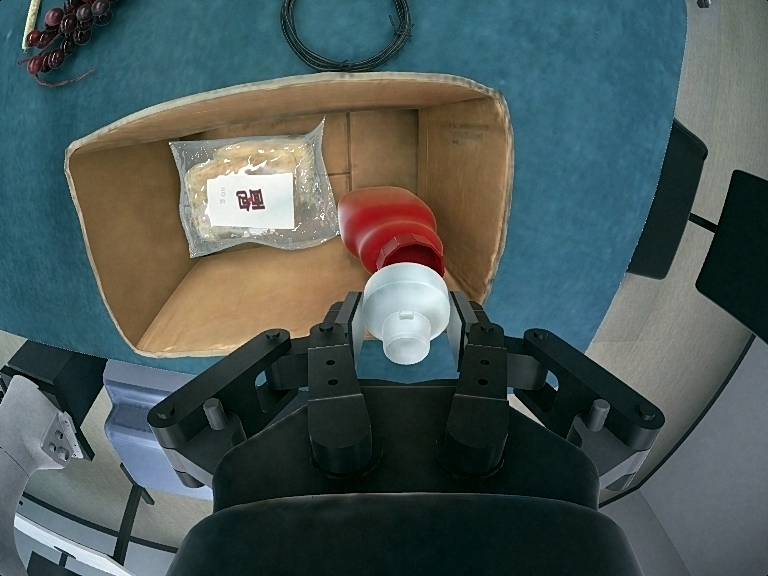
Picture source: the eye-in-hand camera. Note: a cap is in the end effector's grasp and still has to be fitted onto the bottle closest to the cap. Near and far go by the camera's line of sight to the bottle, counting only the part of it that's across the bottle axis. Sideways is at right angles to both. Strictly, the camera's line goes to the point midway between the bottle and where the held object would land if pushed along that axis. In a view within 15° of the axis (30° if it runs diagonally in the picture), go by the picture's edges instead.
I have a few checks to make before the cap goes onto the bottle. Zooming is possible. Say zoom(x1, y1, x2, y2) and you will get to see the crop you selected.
zoom(320, 210, 490, 380)
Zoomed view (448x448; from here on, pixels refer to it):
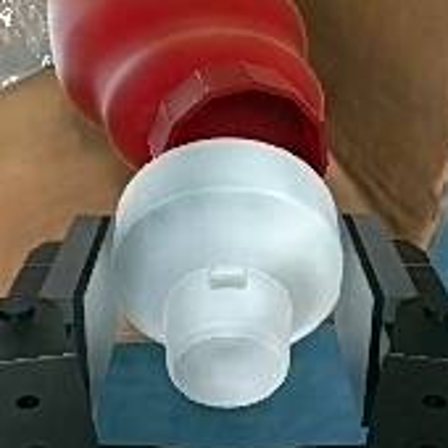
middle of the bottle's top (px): x=245, y=165
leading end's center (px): x=226, y=227
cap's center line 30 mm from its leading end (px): x=227, y=347
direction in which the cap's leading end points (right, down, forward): [0.04, -0.63, 0.78]
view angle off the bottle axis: 29.1°
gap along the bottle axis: 15.3 mm
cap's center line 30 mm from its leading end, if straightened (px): x=266, y=320
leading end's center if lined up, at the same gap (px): x=264, y=200
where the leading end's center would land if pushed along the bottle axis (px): x=210, y=190
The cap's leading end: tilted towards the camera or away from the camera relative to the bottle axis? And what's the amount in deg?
towards, 5.3°
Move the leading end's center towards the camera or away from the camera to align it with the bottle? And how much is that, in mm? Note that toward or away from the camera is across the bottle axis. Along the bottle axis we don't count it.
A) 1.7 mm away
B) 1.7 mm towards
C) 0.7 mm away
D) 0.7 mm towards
B
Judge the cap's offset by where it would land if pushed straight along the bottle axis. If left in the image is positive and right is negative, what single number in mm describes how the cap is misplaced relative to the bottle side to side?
+8.6 mm
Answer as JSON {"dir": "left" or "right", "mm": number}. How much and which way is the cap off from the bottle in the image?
{"dir": "left", "mm": 8.6}
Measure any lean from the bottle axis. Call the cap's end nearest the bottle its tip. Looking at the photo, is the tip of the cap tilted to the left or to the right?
To the right.
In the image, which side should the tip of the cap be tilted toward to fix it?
Left
